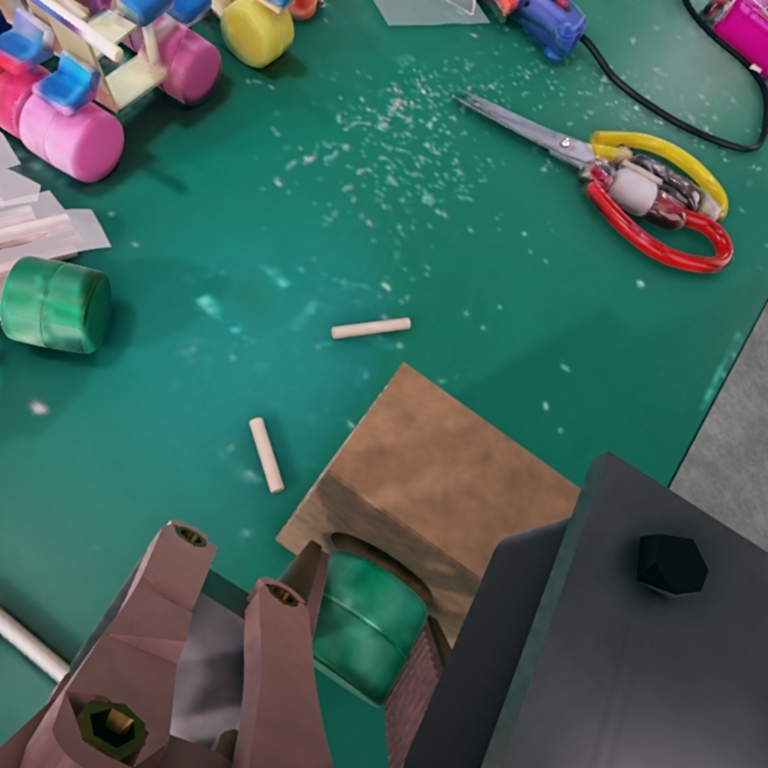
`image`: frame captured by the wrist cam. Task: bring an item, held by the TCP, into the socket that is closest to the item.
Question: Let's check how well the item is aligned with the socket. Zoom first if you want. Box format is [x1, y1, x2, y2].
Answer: [250, 500, 470, 720]
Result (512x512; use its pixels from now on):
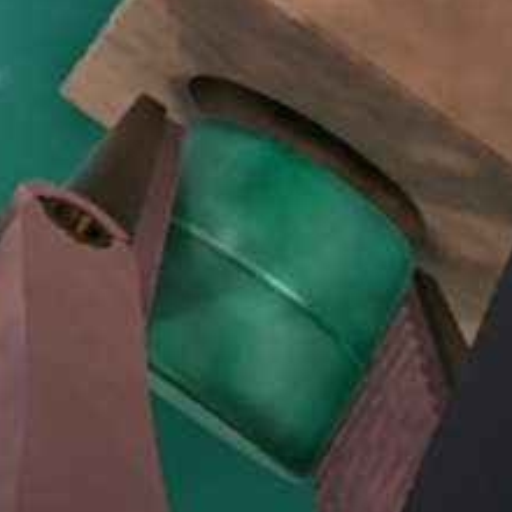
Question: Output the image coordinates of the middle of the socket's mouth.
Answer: (303, 157)
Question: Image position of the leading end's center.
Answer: (303, 188)
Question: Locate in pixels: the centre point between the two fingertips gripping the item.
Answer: (246, 263)
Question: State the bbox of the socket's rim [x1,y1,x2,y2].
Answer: [187, 74, 426, 238]
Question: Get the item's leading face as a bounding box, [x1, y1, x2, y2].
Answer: [195, 110, 418, 264]
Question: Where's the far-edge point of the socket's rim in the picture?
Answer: (288, 185)
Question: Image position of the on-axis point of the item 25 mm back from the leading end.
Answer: (187, 388)
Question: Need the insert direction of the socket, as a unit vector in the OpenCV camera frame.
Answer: [0.50, -0.71, 0.50]
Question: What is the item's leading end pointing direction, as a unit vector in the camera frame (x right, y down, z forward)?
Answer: [0.51, -0.71, 0.49]
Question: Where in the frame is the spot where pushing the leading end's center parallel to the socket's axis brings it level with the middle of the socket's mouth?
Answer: (316, 166)
